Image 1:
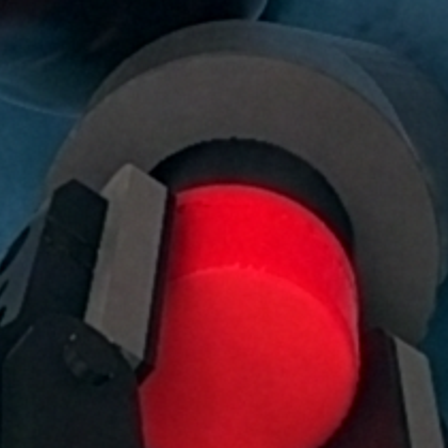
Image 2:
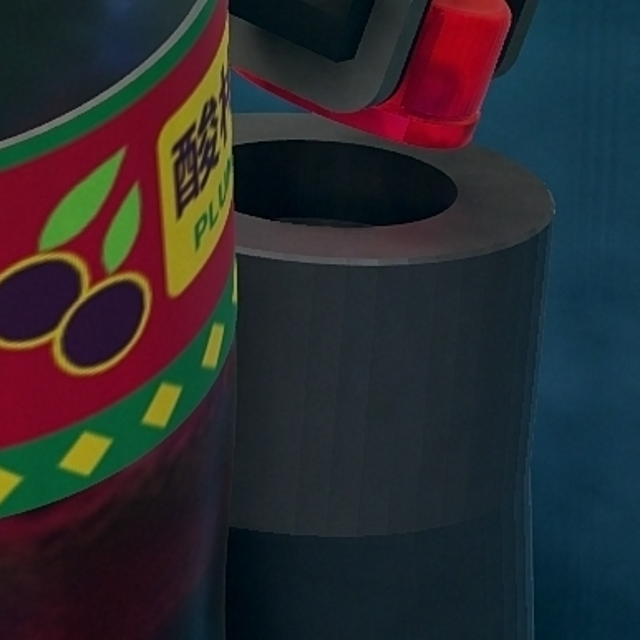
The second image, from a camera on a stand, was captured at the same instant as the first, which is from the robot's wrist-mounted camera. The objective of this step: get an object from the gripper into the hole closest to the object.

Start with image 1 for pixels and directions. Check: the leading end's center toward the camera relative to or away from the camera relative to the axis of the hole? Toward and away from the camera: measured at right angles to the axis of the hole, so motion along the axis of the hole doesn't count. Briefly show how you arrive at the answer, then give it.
Image 1: leading end at [231, 294], hole at [236, 257]
Image 2: leading end at [344, 93], hole at [322, 182]
Let g be the gap along the axis, d the offset away from image 1's camera, and s the offset to the right in image 1
s ≈ -0.4 mm
In image 1 it looks 4.6 mm out along the axis: 0.27 g + 0.96 d = 4.6
In image 2 it looks 10.3 mm out along the axis: 0.95 g + 0.06 d + 0.3 s = 10.3
Solving: g = 10.9 mm, d = 1.7 mm
Answer: Away
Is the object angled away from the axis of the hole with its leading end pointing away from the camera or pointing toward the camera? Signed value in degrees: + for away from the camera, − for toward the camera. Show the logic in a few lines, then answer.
Leading end at [231, 294]
10 mm back along its center line: [228, 342]
If it were straight, that would be at [229, 320]
The difference has a component of 22.9 px away from the camera
At about 8.34 px/mm, that's 22.9 / 8.34 = 2.7 mm
Its rear end leans asin(2.7 / 10) = 16° that way, so its leading end points toward the camera
Answer: -16
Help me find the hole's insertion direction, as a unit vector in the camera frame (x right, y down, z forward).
[-0.01, -0.04, 1.00]
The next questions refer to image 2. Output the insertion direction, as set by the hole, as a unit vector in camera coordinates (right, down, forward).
[-0.08, 0.94, 0.34]
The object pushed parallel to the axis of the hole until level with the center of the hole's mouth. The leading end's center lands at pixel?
[337, 183]
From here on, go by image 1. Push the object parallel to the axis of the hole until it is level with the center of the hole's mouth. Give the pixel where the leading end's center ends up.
[232, 269]
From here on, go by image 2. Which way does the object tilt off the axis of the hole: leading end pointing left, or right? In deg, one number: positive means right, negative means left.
-16
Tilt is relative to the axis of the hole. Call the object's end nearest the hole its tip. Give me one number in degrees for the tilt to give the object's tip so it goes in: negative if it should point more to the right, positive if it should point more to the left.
-16°
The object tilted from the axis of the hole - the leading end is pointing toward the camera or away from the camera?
Toward
